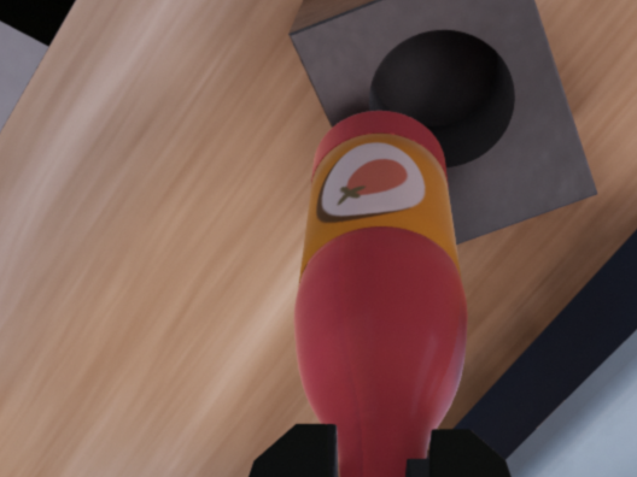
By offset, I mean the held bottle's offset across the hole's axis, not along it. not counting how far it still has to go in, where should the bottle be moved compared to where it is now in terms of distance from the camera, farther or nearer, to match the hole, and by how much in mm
nearer, 14 mm
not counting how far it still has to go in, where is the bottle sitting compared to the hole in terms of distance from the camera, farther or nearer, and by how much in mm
farther, 14 mm
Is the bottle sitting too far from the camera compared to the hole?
Yes
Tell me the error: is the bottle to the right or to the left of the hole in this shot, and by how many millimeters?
To the left, 17 millimeters
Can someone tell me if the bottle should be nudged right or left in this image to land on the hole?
It should be nudged right.
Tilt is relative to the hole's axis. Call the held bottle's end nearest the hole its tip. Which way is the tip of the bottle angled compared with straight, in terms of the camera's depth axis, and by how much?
Toward the camera, 8°
